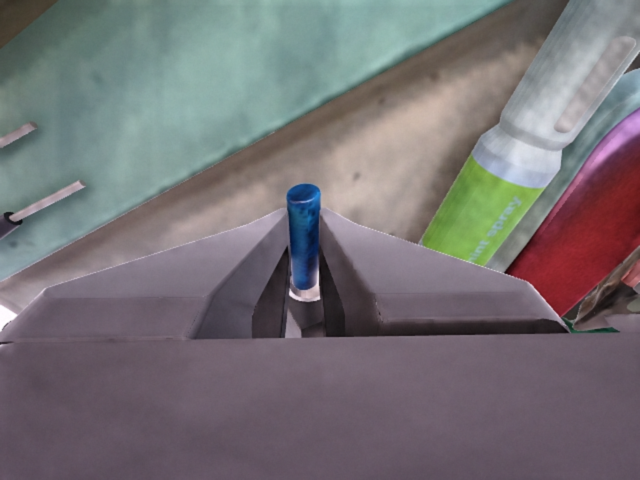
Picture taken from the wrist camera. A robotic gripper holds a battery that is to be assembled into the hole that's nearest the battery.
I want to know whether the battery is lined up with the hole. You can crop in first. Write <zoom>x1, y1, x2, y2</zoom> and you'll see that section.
<zoom>250, 170, 390, 310</zoom>
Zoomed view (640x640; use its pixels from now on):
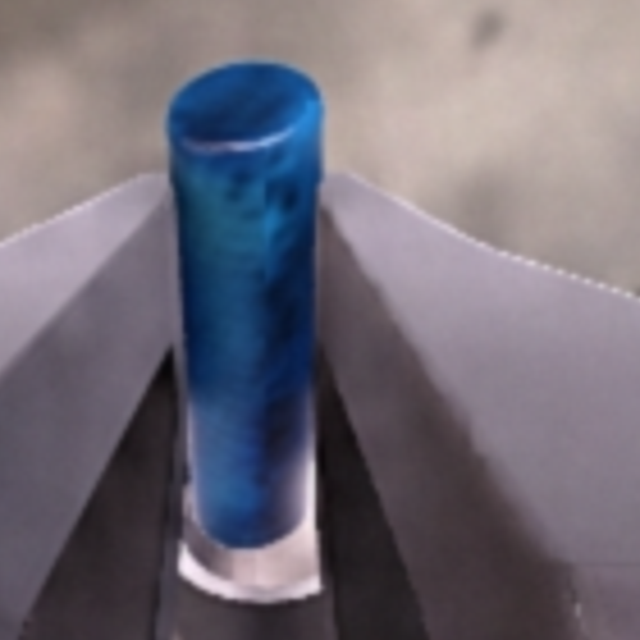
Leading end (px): (253, 508)
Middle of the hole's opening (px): (273, 521)
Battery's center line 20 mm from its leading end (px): (247, 346)
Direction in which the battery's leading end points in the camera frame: [-0.01, 0.71, 0.70]
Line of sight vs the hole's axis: 47°
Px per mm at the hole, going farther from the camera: 7.9
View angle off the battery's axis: 38°
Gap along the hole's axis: 2.0 mm
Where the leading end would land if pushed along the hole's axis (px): (254, 525)
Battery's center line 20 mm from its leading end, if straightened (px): (247, 318)
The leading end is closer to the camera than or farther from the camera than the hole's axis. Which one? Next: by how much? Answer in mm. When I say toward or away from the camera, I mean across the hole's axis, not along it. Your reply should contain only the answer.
0.5 mm closer
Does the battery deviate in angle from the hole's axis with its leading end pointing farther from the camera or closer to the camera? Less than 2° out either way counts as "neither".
Farther
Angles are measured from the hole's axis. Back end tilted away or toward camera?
toward
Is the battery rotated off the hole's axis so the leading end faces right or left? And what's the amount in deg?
0°
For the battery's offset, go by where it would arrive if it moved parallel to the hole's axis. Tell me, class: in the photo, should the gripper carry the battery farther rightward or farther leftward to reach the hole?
It should carry it farther rightward.
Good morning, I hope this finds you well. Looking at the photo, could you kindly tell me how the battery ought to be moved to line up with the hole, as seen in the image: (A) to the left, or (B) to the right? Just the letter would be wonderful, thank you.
B
